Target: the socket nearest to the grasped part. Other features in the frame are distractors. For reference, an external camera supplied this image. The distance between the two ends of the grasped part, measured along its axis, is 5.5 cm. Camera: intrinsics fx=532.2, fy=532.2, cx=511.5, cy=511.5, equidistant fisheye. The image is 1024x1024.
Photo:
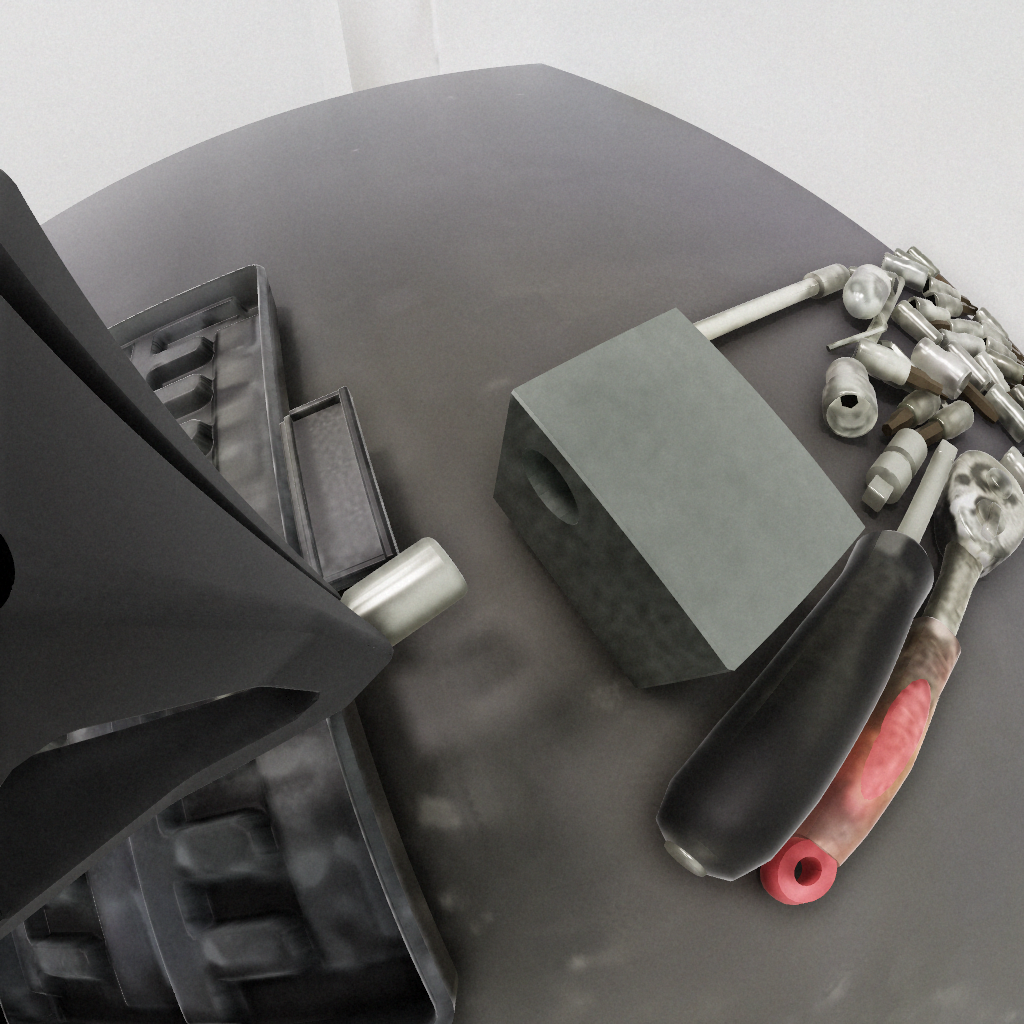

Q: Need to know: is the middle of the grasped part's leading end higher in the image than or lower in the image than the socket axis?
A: Lower
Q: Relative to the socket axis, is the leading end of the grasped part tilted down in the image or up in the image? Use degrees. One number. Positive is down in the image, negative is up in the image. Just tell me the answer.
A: -3
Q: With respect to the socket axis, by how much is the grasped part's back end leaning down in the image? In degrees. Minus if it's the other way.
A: 3
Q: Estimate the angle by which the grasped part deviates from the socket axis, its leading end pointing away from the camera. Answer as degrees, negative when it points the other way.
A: -1
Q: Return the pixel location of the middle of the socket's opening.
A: [549, 486]
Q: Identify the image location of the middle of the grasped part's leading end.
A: [449, 562]
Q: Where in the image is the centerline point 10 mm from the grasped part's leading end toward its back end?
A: [398, 599]
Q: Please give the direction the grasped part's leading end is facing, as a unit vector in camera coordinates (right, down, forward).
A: [0.78, -0.56, 0.27]
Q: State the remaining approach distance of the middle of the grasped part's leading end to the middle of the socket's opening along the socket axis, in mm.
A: 21.1 mm
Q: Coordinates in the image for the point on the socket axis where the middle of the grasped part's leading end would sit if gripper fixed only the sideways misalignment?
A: [444, 553]
